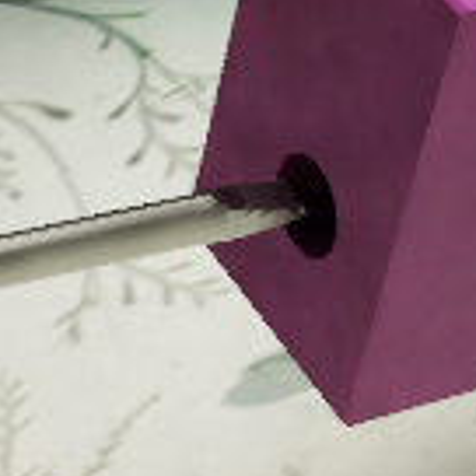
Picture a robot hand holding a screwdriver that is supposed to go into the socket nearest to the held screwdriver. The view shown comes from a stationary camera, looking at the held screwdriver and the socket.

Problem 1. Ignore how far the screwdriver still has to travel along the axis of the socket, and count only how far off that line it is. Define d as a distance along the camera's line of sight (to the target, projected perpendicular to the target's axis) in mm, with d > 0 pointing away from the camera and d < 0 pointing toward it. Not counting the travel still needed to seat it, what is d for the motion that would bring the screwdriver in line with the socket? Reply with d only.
2.9
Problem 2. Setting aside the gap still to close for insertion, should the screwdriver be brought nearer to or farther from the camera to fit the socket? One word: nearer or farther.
farther
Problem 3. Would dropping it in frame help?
Yes
